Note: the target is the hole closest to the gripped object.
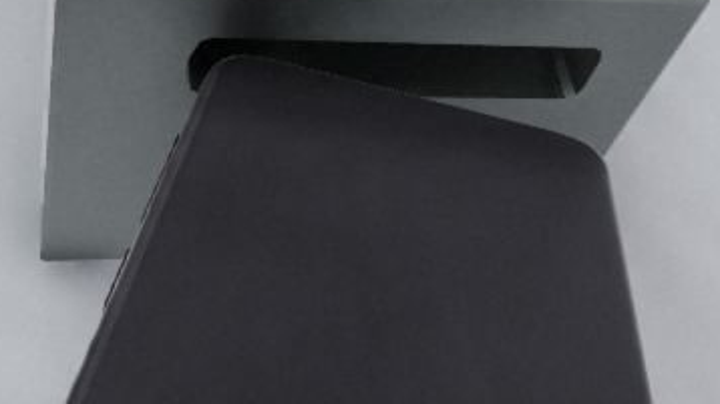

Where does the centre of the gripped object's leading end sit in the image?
[407, 115]
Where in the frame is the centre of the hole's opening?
[400, 70]
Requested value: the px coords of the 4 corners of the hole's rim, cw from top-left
[192, 37], [607, 48], [576, 99], [181, 94]
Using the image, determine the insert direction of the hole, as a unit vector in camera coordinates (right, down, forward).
[-0.18, -0.79, 0.59]
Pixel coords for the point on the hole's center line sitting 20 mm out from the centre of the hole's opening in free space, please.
[417, 159]
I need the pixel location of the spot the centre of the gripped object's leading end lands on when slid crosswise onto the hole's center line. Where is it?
[409, 117]
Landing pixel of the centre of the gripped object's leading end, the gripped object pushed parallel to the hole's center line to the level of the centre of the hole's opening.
[398, 68]
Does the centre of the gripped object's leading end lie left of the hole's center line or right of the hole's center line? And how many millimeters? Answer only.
left, 0.3 mm
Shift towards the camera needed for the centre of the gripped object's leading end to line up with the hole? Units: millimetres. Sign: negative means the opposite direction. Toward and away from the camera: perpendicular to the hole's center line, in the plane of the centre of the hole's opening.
-0.8
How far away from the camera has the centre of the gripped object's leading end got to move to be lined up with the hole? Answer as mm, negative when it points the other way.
0.8
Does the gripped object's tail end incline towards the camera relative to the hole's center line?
yes
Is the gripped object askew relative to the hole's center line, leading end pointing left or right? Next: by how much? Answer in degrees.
right, 8 degrees
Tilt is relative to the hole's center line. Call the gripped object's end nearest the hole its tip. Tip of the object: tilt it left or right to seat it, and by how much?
Left by 8°
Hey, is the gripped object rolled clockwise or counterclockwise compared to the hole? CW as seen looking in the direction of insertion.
clockwise
